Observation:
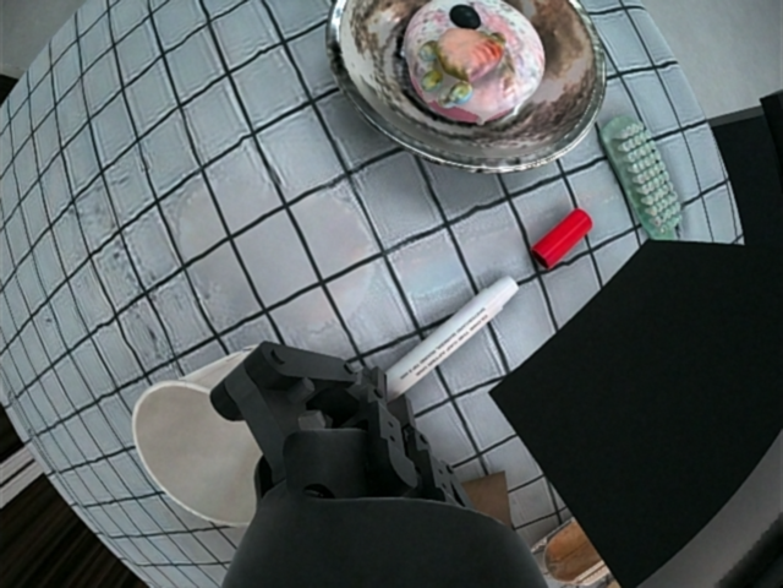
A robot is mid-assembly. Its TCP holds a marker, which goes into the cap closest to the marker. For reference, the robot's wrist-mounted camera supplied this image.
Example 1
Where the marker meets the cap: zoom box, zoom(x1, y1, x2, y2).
zoom(460, 210, 610, 360)
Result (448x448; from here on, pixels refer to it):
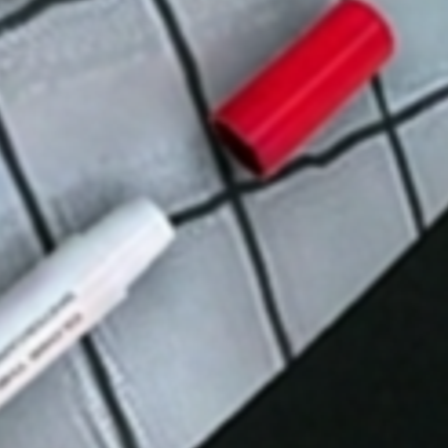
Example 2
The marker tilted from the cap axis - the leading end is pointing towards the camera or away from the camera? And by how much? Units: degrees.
Away, 5°
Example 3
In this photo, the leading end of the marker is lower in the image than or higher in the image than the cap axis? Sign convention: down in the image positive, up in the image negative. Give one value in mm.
-0.8
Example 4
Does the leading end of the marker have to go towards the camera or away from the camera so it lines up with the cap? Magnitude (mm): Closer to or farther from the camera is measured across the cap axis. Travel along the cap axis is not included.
Unclear from this view: somewhere between 8.0 mm towards and 4.0 mm away. I'd look again from closer, or from another side.
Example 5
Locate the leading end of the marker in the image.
(155, 214)
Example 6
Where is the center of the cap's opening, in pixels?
(237, 147)
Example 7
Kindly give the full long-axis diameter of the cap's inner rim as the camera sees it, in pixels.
72 px
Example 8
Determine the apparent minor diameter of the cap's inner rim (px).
18 px
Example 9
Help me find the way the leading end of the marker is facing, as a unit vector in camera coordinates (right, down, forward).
[0.76, -0.65, -0.04]
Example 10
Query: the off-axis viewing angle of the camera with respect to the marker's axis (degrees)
76°
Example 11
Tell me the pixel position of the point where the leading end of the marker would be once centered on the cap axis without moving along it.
(160, 216)
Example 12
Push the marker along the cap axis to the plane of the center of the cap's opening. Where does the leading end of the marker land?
(232, 146)
